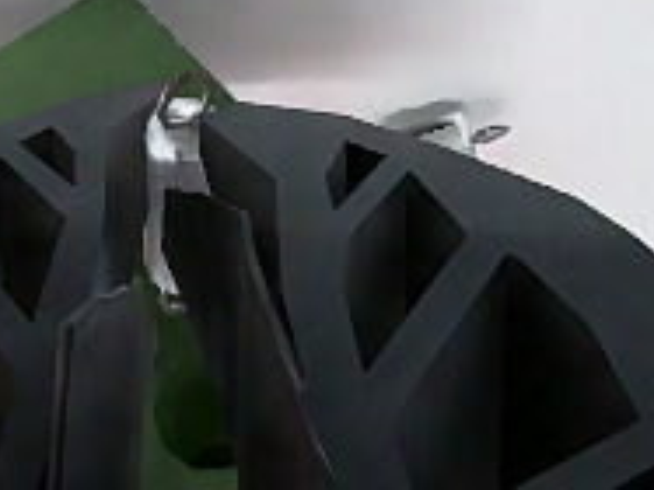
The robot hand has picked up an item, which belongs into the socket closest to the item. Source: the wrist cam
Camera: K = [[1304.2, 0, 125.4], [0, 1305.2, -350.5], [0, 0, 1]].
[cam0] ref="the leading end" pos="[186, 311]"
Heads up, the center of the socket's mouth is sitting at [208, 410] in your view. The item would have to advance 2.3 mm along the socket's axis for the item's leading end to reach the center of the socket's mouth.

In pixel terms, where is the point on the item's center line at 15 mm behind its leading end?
[186, 180]
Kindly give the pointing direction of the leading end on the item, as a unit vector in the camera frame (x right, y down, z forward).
[0.02, 0.93, 0.36]
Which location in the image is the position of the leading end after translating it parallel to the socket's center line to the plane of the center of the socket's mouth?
[189, 325]
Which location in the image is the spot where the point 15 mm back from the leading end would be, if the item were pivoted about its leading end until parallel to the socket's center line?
[169, 212]
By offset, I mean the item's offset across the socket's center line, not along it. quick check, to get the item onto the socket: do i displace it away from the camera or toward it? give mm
toward the camera, 7.7 mm
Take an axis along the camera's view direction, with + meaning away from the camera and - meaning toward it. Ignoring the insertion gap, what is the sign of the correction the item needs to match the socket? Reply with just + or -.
-
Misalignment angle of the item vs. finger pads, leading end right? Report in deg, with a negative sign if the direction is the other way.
1.4
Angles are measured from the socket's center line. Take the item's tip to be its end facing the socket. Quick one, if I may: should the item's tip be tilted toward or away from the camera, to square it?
Away
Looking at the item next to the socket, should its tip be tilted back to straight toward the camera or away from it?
Its tip should be tilted back away from the camera.
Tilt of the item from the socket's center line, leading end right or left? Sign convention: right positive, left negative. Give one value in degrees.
-7.6
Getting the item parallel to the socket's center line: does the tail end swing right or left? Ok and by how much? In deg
7.6° left
